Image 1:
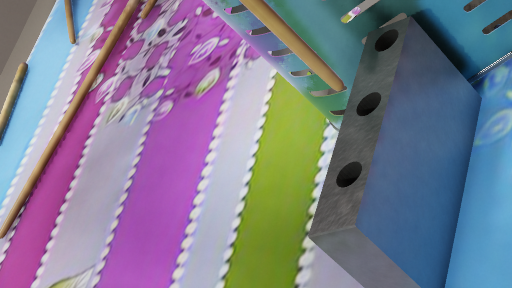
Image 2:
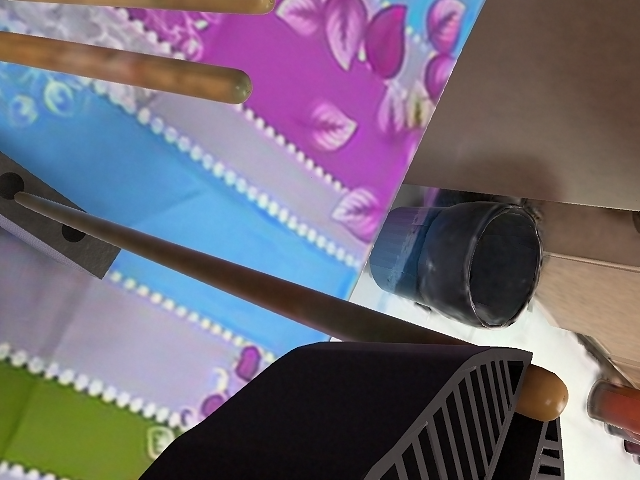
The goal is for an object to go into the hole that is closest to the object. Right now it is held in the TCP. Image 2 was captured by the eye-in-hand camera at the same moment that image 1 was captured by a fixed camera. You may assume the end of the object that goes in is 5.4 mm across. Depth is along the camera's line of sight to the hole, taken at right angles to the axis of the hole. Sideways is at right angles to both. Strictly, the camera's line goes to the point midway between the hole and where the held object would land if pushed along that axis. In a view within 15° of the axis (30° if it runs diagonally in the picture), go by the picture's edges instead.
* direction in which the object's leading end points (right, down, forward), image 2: [-0.61, -0.16, 0.77]
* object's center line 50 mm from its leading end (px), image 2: (66, 214)
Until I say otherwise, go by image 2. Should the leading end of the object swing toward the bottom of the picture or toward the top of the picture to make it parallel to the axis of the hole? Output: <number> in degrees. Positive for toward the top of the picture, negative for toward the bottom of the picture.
-2.0
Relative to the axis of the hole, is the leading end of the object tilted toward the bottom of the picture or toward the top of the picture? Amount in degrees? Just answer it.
up, 2.0°
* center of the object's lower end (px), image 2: (18, 196)
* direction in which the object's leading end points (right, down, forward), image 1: [0.66, 0.60, 0.44]
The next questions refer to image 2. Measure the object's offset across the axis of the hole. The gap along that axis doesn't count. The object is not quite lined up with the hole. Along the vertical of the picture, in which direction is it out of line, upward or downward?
Downward
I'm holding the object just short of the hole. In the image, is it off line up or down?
down
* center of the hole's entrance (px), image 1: (368, 104)
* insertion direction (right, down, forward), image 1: [0.64, 0.59, 0.49]
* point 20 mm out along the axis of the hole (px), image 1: (334, 67)
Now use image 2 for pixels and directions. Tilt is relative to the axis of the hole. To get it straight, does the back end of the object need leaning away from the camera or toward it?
Away from the camera
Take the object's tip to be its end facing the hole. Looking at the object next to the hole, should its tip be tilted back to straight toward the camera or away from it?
Its tip should be tilted back toward the camera.
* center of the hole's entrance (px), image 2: (10, 186)
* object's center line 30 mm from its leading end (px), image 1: (284, 31)
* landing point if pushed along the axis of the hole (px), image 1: (361, 108)
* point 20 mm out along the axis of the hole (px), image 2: (29, 190)
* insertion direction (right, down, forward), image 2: [-0.65, -0.13, 0.75]
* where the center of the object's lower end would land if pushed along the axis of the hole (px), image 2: (8, 194)
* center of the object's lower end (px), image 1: (341, 88)
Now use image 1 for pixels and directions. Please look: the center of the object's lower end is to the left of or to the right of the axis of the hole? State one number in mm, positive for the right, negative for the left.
-3
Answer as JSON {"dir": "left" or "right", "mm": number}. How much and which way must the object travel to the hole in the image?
{"dir": "right", "mm": 3}
